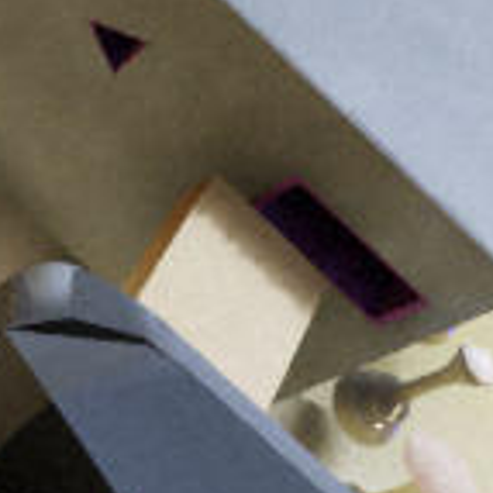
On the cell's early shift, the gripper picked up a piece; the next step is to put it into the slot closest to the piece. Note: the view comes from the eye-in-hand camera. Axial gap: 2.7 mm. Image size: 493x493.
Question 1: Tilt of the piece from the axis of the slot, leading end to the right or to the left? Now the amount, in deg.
1° left
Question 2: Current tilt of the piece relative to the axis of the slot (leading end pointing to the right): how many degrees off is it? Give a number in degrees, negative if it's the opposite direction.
-1
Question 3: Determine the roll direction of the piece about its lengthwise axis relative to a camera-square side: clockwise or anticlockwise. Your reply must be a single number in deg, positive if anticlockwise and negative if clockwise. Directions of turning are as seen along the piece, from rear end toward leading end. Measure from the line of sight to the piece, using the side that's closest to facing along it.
-21
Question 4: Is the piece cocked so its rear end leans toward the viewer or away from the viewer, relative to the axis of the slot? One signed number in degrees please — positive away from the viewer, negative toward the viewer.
-4
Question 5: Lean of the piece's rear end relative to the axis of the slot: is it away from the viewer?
no
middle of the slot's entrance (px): [337, 253]
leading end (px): [254, 237]
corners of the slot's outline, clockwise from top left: [255, 209], [298, 182], [422, 298], [374, 320]
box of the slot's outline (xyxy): [255, 182, 422, 320]
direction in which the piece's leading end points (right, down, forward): [0.42, -0.59, 0.69]
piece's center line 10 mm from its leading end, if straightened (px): [221, 294]
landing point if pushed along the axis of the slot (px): [263, 222]
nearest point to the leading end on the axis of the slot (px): [329, 268]
